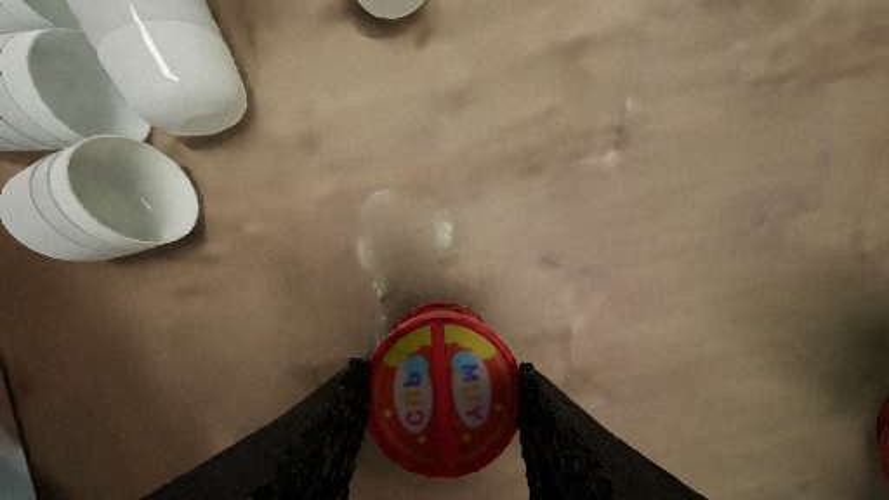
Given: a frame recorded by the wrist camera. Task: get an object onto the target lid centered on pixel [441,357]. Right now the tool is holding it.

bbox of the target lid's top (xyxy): [386, 302, 496, 413]
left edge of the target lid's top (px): [386, 356]
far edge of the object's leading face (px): [442, 466]
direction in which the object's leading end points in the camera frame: [0.00, 0.04, 1.00]
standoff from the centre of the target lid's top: 38.4 mm
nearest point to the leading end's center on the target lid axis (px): [440, 396]
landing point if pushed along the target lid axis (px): [443, 351]
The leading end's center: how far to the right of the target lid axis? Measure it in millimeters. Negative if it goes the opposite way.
0.7
